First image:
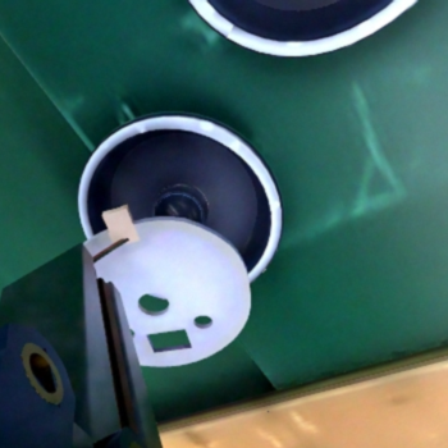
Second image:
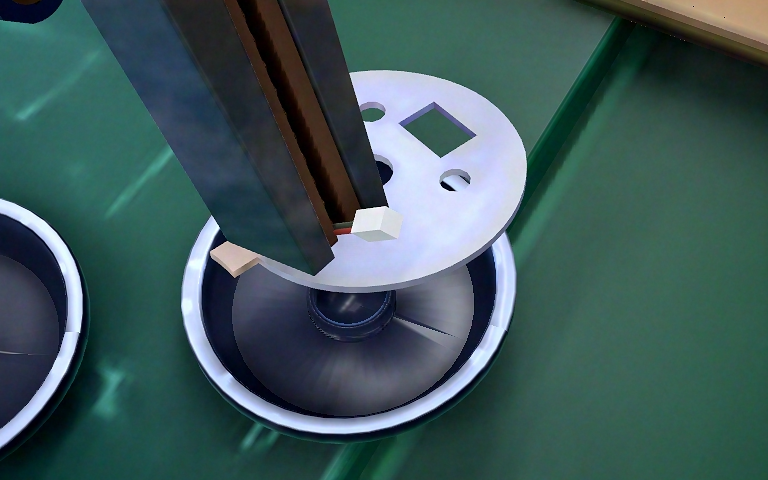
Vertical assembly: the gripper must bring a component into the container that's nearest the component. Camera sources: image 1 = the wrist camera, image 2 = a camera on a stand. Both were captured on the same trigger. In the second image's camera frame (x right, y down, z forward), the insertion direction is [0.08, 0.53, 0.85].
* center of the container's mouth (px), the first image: (176, 222)
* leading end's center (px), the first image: (150, 296)
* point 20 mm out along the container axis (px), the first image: (162, 257)
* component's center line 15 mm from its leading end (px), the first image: (145, 335)
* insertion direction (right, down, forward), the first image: [0.22, -0.64, 0.74]
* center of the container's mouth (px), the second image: (347, 279)
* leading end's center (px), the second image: (361, 184)
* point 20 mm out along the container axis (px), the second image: (335, 225)
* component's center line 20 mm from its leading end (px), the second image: (351, 101)
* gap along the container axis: 31 mm
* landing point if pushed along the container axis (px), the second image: (376, 271)
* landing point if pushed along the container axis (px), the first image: (172, 238)
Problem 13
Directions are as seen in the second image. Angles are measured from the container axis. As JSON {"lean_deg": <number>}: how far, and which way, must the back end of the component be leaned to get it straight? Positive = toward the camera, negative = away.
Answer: {"lean_deg": 9}
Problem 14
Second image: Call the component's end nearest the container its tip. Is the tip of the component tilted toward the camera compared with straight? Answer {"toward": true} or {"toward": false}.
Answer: {"toward": true}
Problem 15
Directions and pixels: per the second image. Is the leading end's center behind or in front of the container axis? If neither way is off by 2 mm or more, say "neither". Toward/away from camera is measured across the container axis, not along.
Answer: neither
